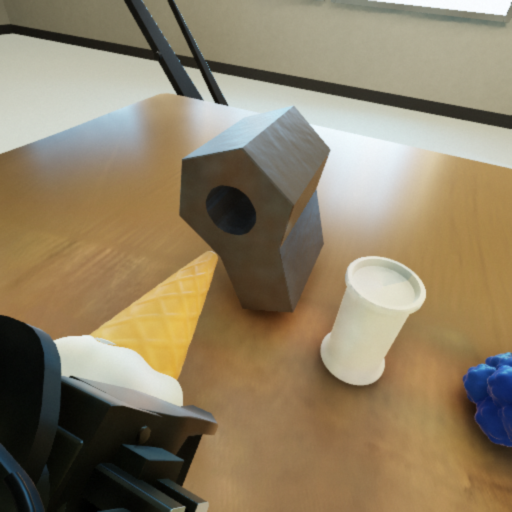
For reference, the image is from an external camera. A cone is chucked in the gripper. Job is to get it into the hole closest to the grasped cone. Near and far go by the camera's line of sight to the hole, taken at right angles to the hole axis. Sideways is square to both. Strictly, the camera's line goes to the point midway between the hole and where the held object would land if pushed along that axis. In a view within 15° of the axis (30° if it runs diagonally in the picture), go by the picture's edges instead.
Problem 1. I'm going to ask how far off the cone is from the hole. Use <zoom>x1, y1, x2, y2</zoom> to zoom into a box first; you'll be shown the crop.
<zoom>80, 130, 350, 400</zoom>
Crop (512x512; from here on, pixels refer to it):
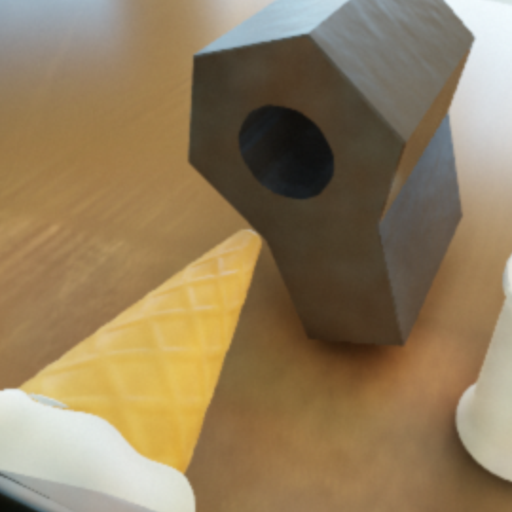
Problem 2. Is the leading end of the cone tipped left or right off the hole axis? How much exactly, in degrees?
left, 3 degrees
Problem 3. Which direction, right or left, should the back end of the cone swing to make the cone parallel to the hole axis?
left
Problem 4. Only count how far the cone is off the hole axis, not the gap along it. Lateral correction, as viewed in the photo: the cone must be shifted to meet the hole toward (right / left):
Left
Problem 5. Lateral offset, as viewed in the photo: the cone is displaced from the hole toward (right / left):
Right
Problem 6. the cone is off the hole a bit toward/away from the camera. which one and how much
away, 6 mm
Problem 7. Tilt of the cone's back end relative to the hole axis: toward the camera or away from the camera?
away
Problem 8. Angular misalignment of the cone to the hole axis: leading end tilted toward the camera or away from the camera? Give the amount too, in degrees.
toward, 2 degrees
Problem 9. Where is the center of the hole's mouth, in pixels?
(285, 154)
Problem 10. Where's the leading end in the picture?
(252, 235)
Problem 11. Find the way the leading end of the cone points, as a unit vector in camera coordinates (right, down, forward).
[0.37, -0.62, 0.69]
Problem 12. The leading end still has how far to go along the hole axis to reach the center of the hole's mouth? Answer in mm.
19 mm
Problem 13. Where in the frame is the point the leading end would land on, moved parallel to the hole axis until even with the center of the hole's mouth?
(292, 189)
